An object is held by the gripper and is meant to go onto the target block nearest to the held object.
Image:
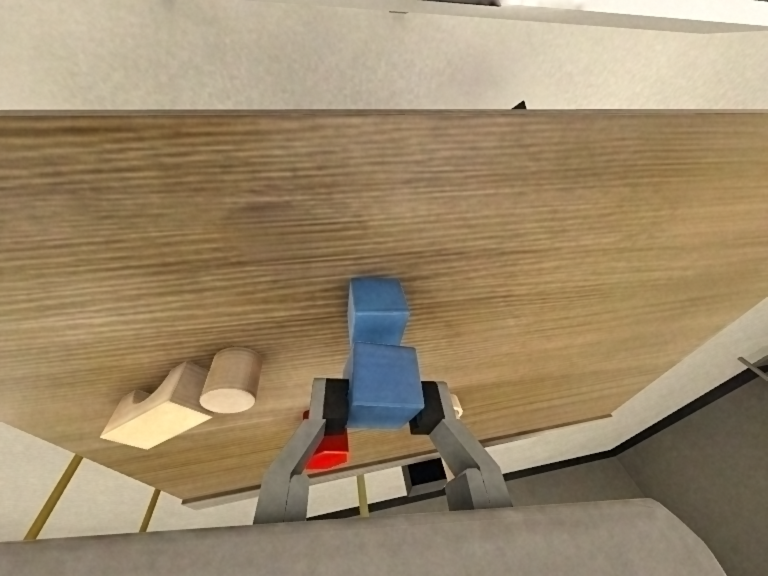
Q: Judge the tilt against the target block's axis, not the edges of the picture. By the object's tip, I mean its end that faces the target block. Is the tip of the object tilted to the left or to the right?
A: The tip is tilted to the right.
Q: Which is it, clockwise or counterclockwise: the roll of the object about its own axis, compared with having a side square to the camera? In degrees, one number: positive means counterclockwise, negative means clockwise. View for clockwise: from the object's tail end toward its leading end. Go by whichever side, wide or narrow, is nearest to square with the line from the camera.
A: -18
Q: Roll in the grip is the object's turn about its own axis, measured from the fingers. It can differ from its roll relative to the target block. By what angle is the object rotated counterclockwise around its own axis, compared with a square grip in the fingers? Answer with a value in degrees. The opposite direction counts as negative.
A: -5
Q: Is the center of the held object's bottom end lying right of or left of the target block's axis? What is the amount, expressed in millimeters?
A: Left, 3.4 mm
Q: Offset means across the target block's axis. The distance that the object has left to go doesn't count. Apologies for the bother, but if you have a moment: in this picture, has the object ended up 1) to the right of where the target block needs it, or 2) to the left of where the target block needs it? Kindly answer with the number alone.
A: 2
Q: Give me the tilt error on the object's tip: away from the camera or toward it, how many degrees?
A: Toward the camera, 4°
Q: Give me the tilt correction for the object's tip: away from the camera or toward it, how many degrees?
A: Away from the camera, 4°
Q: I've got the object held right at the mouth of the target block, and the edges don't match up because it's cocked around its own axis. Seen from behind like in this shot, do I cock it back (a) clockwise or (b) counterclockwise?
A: b
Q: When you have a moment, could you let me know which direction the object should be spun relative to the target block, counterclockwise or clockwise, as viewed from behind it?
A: Counterclockwise
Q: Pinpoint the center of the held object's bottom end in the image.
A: (377, 358)
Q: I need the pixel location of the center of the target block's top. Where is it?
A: (379, 332)
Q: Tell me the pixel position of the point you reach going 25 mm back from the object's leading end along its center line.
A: (380, 411)
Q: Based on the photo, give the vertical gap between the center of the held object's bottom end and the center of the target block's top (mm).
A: 15.2 mm
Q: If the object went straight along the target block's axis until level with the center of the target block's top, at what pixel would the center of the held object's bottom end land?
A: (373, 333)
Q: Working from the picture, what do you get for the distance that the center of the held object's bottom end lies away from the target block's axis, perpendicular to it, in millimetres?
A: 3.4 mm
